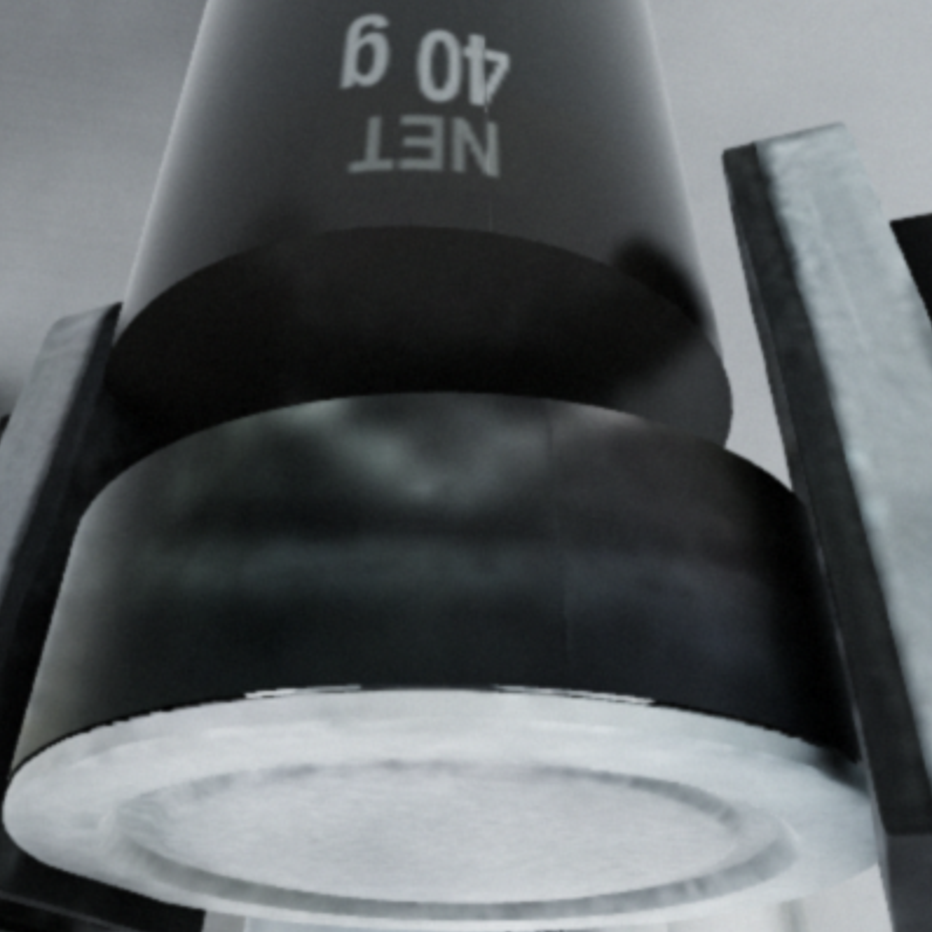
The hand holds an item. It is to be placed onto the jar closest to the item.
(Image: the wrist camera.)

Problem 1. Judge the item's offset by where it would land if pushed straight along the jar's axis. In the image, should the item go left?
Yes
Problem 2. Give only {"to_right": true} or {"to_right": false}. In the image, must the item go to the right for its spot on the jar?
{"to_right": false}
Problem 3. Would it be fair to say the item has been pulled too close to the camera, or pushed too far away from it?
pulled
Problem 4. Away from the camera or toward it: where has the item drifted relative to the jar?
Toward it
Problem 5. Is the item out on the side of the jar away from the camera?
No
